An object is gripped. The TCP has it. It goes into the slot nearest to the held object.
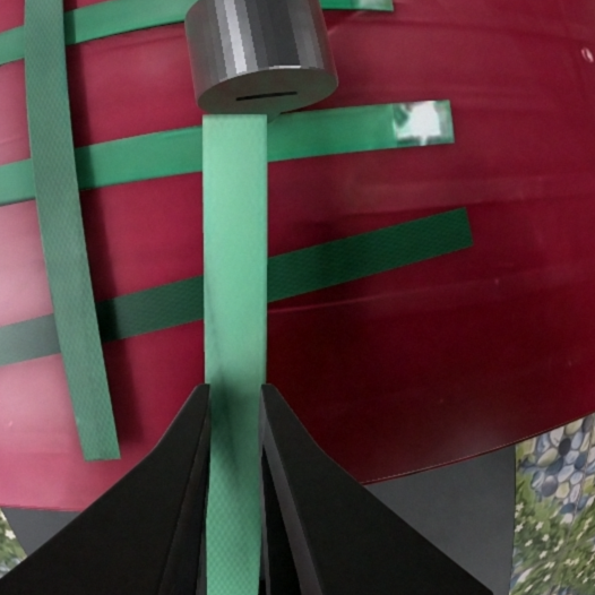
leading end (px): (234, 114)
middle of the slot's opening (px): (267, 95)
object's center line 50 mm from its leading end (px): (236, 316)
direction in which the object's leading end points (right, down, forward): [-0.01, -1.00, -0.06]
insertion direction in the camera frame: [-0.14, -0.99, -0.06]
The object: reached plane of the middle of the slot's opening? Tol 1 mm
no
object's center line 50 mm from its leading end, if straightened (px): (262, 314)
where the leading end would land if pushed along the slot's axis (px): (229, 82)
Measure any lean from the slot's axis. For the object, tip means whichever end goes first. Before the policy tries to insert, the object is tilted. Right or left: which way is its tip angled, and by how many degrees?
Right, 7 degrees
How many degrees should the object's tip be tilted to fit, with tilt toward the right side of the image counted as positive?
-7°
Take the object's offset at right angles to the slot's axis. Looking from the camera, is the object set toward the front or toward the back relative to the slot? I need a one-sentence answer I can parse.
It is set toward the front.
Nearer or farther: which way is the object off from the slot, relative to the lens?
Nearer
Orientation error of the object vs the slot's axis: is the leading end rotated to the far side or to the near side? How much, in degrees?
far side, 1°
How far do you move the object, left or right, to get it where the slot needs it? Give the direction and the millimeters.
9.6 mm right
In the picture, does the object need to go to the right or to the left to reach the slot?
It needs to go to the right.
